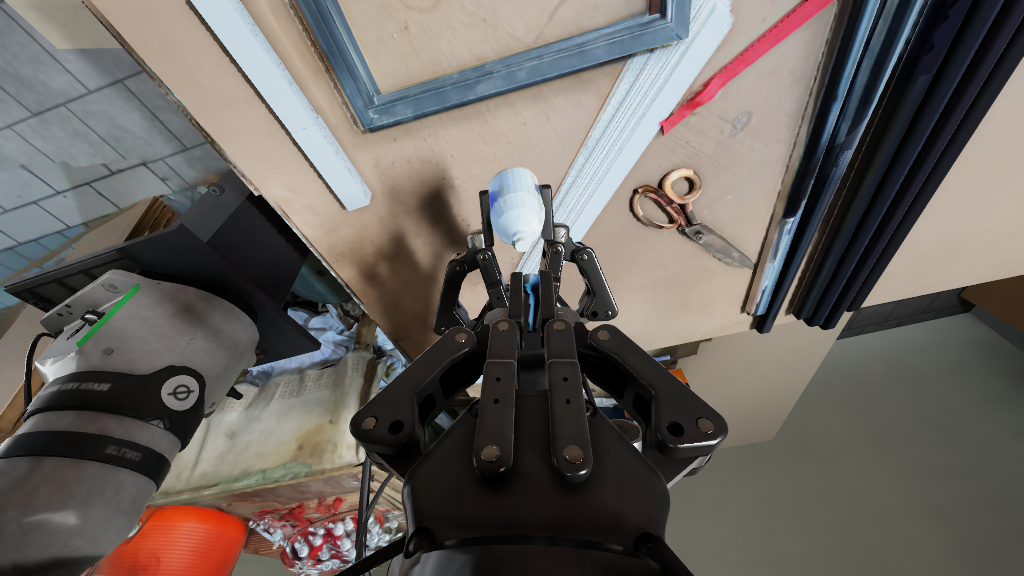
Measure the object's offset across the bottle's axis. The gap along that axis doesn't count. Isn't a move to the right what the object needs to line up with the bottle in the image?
No

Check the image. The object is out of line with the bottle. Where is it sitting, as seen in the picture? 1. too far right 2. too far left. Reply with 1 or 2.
1

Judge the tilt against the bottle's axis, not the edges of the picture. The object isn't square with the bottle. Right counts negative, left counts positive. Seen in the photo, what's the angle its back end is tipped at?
10°

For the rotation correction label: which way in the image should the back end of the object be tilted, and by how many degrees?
Right, 10°

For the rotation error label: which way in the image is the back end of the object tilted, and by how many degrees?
Left, 10°

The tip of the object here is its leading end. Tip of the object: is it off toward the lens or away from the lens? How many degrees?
Toward the lens, 12°
